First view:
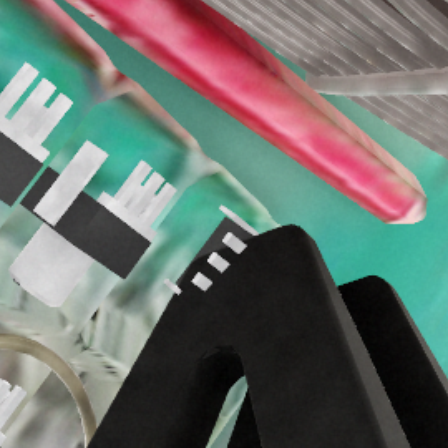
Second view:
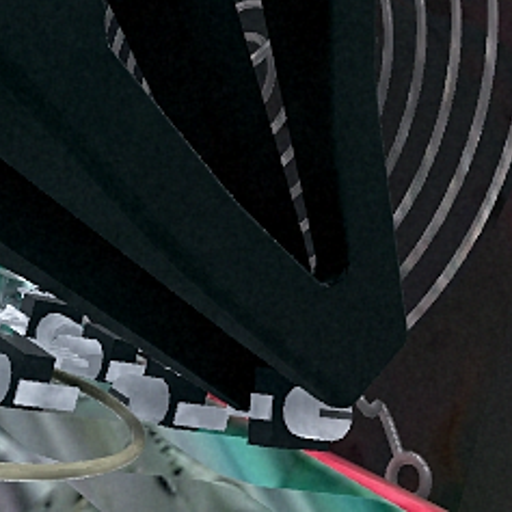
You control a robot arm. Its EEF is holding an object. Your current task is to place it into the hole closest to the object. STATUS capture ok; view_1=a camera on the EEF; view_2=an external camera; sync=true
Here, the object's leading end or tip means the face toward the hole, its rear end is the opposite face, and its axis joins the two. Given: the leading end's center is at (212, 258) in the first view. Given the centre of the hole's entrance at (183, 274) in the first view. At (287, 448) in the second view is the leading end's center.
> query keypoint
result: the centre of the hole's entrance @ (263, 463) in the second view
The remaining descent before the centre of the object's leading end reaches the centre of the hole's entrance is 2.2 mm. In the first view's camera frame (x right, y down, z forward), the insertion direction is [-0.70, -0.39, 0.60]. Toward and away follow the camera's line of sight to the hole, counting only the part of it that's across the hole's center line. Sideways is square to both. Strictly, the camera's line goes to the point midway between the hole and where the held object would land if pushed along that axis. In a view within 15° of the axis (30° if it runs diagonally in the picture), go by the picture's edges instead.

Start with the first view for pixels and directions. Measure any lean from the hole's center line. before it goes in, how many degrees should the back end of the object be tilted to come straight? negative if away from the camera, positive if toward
-15°
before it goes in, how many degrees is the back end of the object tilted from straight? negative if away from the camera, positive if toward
+15°
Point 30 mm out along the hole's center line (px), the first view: (384, 420)
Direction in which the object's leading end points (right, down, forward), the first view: [-0.56, -0.29, 0.78]
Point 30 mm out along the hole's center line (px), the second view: (326, 231)
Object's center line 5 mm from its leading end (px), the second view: (290, 407)
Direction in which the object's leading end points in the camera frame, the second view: [-0.10, 0.97, -0.22]
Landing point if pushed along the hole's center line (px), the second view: (283, 464)
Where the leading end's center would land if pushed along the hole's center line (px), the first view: (199, 249)
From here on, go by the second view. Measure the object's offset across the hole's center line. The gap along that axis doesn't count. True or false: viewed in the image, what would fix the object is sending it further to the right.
False
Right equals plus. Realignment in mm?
-2.4 mm
